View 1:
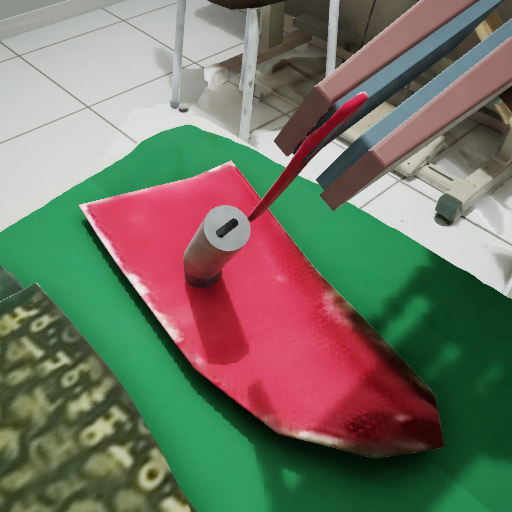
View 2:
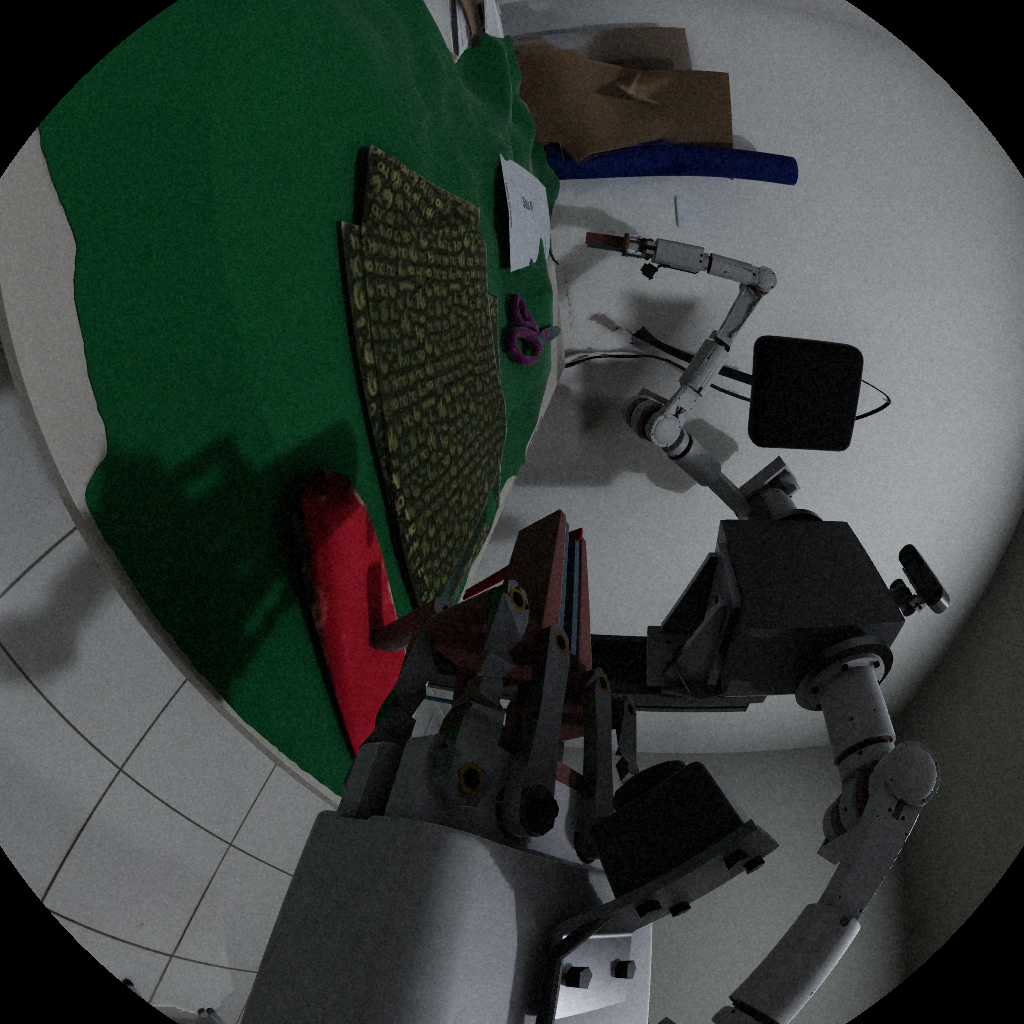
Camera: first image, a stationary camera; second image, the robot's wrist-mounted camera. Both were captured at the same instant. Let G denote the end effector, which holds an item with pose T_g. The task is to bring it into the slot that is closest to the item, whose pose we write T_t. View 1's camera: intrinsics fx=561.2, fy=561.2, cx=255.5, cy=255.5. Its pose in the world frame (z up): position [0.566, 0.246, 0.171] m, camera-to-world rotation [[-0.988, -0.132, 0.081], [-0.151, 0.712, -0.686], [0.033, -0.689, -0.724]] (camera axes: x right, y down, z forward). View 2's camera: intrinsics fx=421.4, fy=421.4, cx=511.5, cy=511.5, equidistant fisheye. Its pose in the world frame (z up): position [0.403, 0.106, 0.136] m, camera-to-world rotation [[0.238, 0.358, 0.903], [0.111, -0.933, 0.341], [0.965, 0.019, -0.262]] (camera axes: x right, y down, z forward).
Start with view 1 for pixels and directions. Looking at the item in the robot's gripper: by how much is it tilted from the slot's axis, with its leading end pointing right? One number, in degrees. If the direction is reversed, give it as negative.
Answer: 0
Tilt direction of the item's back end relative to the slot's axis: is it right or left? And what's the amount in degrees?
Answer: 0°
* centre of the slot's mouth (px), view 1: (227, 228)
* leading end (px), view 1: (254, 216)
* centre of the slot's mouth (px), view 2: (444, 610)
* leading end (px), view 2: (464, 595)
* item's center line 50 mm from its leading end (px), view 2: (556, 543)
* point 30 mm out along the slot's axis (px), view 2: (493, 584)
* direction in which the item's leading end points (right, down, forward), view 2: [-0.79, 0.50, 0.34]
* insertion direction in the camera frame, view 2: [-0.79, 0.50, 0.35]
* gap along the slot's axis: 16.1 mm
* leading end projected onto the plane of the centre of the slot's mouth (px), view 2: (438, 609)
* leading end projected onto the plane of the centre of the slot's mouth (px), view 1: (240, 232)
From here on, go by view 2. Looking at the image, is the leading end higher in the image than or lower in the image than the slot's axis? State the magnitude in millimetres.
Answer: higher, 1.7 mm
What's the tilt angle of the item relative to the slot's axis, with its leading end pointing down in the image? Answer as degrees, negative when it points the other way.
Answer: 0
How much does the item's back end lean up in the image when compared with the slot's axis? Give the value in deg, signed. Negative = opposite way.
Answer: 0
